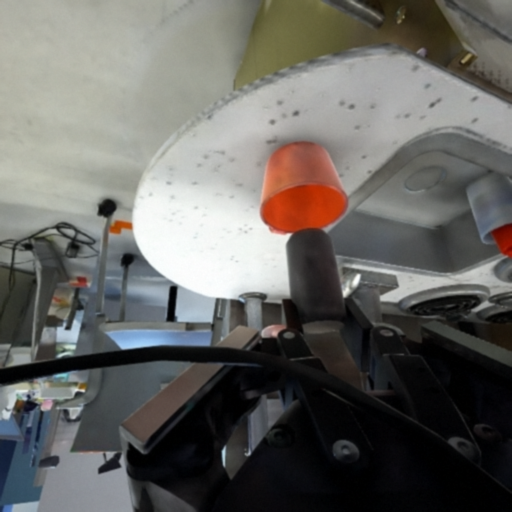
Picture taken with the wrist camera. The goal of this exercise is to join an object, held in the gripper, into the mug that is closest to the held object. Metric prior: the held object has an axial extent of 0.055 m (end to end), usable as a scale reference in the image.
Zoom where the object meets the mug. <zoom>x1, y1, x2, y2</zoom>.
<zoom>240, 90, 470, 320</zoom>
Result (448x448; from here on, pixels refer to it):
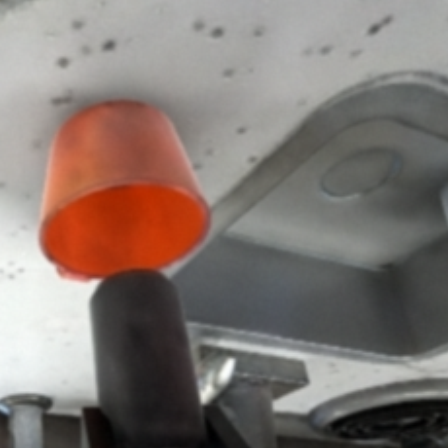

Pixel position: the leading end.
(132, 290)

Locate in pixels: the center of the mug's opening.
(123, 236)

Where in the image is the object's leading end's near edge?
(129, 268)

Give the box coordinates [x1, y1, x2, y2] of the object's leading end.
[92, 267, 172, 310]

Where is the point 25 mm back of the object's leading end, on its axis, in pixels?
(142, 362)

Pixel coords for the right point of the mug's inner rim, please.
(204, 225)

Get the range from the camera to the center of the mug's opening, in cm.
19.9 cm

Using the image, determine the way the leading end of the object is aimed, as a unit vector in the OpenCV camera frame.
[-0.03, -0.87, 0.50]

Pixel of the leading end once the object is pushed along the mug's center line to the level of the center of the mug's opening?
(124, 230)

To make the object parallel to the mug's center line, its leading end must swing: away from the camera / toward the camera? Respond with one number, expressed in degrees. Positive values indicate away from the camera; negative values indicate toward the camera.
-3.2

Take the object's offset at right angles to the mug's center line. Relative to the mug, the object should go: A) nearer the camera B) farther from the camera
B

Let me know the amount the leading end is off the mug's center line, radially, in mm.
3.5 mm
